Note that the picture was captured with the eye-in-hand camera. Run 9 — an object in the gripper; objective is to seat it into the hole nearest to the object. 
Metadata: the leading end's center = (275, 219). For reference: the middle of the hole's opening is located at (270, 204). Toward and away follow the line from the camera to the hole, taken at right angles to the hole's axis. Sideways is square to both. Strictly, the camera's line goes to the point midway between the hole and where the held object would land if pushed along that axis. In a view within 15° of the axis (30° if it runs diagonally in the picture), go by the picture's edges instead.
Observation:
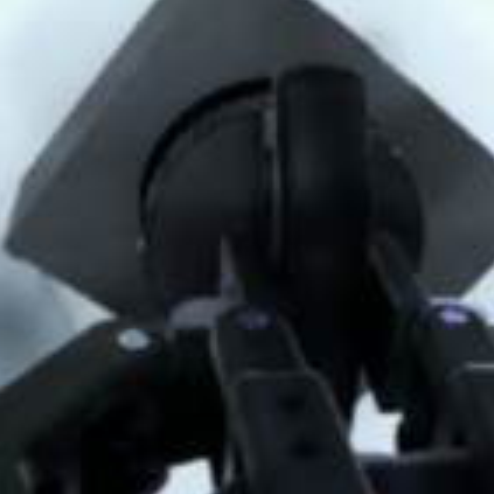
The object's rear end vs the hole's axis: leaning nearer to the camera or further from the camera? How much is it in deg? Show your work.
Leading end at (275, 219)
50 mm back along its center line: (307, 295)
If it were straight, that would be at (311, 324)
The difference has a component of 27.4 px nearer to the camera
At about 3.94 px/mm, that's 27.4 / 3.94 = 7.0 mm
Its rear end leans asin(7.0 / 50) = 8° that way, so its leading end points further from the camera
Final answer: Nearer, 8 degrees

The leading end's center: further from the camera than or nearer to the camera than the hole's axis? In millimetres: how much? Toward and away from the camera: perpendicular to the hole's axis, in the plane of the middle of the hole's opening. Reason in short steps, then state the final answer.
Leading end at (275, 219), hole at (270, 204)
Gap along the axis ≈ 10.5 mm
Pushed straight in, it lands at (269, 202)
Its miss has a component of 2.5 px nearer to the camera
Scale that way ≈ 3.27 px/mm
Offset = 2.5 / 3.27 = 0.8 mm
Final answer: Nearer, 0.8 mm

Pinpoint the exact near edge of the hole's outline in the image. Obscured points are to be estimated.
(227, 85)

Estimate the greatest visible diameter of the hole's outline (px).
262 px

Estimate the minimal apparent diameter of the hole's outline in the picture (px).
234 px

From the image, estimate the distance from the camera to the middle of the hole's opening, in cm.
22.8 cm

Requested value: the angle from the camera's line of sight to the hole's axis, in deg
27 degrees
